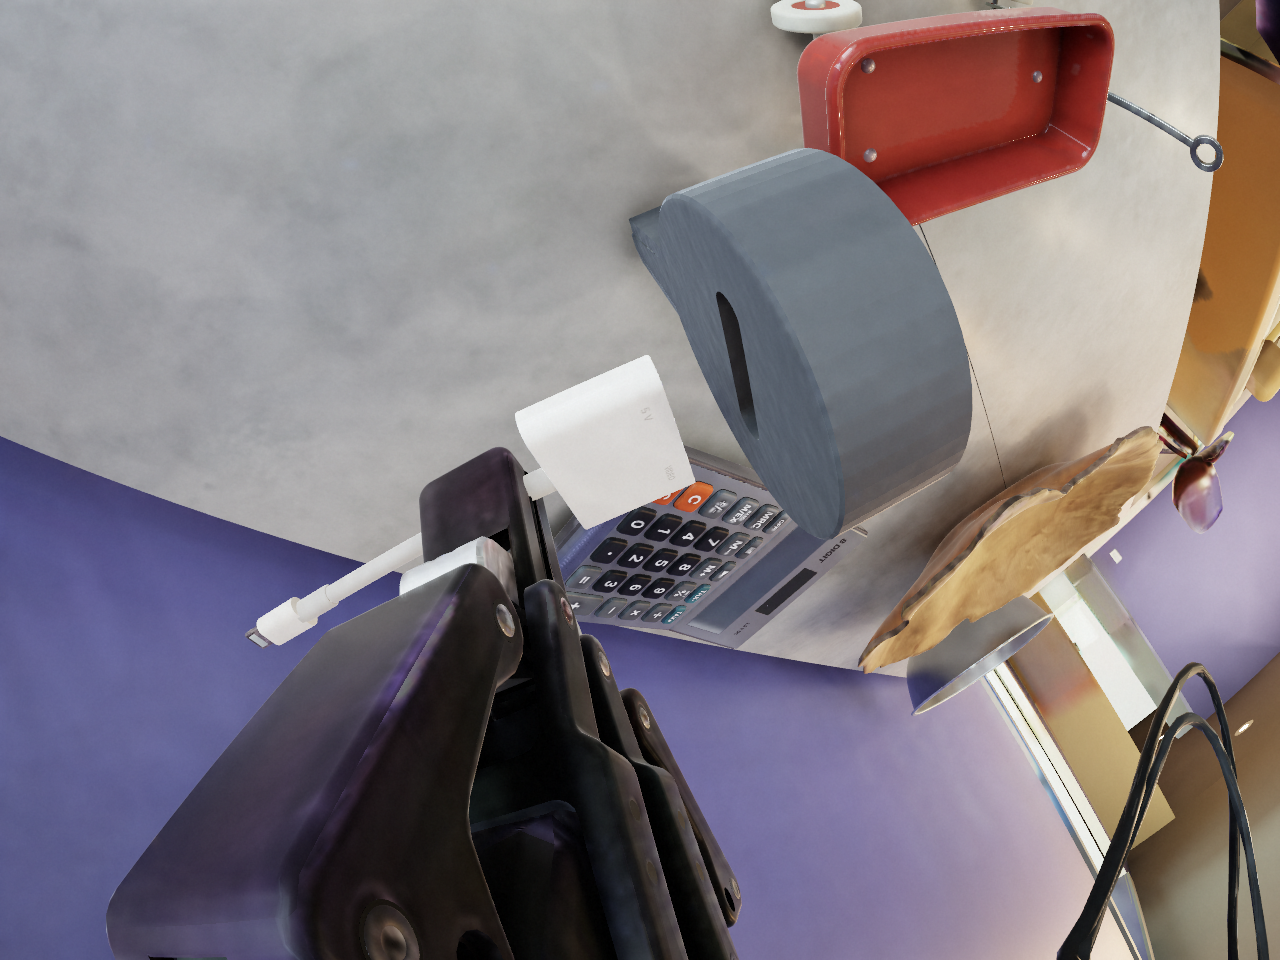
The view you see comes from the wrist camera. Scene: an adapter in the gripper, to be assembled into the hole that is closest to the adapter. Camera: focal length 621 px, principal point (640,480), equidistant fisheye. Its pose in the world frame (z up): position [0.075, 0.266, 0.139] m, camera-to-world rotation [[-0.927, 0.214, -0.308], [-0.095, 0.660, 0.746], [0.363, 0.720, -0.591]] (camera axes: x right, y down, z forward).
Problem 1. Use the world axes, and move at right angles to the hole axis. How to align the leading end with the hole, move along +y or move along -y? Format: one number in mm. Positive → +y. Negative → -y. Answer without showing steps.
-4.0

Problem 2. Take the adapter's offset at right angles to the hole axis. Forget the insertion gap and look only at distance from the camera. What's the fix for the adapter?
Move it toward the camera.

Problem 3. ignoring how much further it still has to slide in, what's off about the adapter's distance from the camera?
it's too far

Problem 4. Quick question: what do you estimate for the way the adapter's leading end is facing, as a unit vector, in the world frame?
[-0.93, -0.37, 0.06]

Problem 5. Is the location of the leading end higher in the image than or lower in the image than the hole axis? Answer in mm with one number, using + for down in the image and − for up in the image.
+3.8

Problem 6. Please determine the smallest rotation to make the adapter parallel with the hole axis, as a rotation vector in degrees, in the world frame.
[1, -3, -1]

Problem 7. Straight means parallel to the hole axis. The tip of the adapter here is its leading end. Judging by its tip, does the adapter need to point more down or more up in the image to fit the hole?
up

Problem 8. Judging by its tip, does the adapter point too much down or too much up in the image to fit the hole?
down

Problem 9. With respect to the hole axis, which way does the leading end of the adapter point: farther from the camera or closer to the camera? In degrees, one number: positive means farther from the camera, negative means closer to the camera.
-3.0

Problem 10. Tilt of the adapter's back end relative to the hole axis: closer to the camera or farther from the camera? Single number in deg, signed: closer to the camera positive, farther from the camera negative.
-3.0

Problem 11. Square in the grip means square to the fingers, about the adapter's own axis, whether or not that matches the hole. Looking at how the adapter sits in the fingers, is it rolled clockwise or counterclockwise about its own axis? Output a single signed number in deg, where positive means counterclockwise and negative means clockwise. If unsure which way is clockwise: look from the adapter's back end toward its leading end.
-4.1

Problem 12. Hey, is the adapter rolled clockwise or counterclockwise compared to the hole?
clockwise
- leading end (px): (674,424)
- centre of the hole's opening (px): (739,372)
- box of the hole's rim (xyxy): [716, 292, 758, 440]
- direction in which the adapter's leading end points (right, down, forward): [0.92, -0.40, -0.03]
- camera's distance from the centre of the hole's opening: 12.3 cm

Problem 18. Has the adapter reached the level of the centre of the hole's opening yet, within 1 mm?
no
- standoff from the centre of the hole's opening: 15.9 mm
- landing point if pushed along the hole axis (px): (745,390)
